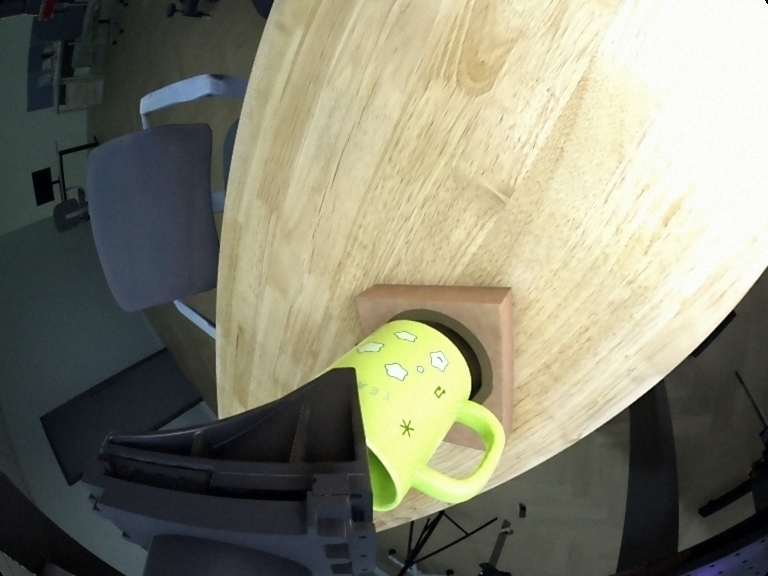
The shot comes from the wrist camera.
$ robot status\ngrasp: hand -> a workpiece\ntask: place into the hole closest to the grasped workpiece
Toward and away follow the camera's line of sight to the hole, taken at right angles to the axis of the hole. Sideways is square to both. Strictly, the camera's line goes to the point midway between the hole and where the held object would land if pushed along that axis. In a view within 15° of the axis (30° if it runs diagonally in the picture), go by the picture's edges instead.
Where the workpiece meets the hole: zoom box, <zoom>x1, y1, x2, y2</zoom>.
<zoom>290, 190, 580, 480</zoom>
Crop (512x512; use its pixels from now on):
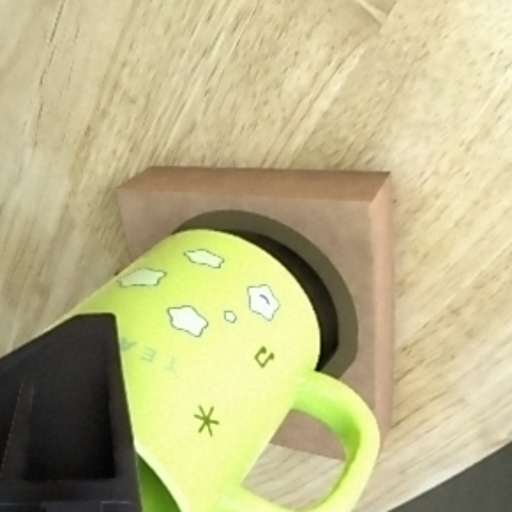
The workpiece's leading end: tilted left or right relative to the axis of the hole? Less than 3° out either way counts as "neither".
neither
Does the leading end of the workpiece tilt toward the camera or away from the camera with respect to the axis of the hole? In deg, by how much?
toward, 0.8°
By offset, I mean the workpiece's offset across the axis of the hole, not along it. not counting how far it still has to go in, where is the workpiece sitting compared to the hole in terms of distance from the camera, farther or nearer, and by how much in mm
nearer, 21.1 mm
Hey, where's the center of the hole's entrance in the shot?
(251, 312)
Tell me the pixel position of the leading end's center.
(227, 318)
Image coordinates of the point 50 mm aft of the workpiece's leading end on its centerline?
(158, 393)
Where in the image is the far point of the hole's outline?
(210, 358)
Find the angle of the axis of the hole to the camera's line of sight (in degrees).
43.6°
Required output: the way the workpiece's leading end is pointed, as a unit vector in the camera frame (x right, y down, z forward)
[0.55, -0.36, 0.75]
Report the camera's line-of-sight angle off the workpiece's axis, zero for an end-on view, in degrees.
46.2°
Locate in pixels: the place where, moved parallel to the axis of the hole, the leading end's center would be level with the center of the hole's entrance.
(262, 277)
